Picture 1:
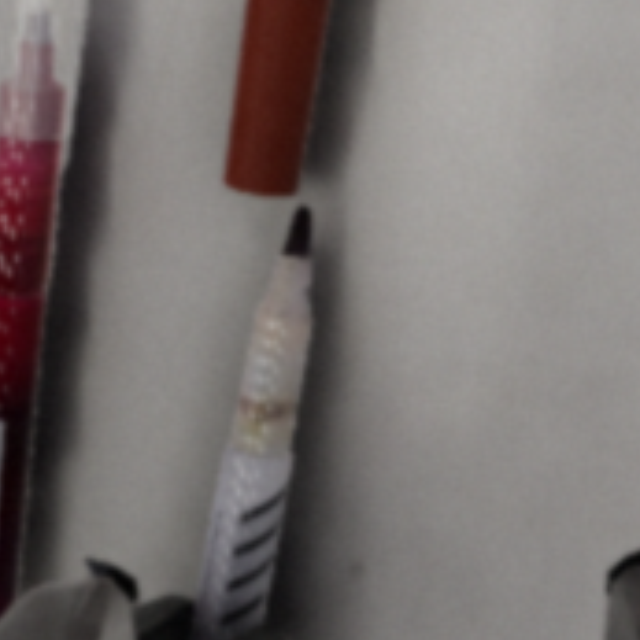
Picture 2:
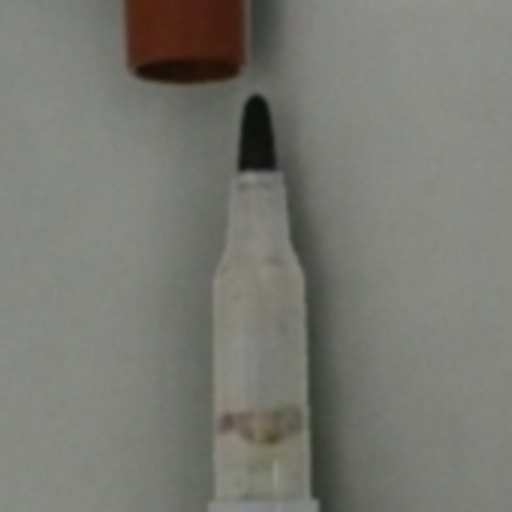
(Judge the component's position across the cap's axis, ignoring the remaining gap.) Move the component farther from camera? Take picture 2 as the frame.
No
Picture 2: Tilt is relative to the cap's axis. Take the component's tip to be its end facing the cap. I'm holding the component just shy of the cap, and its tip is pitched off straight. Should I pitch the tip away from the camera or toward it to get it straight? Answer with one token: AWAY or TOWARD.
TOWARD
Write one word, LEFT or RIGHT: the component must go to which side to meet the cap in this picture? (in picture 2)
LEFT
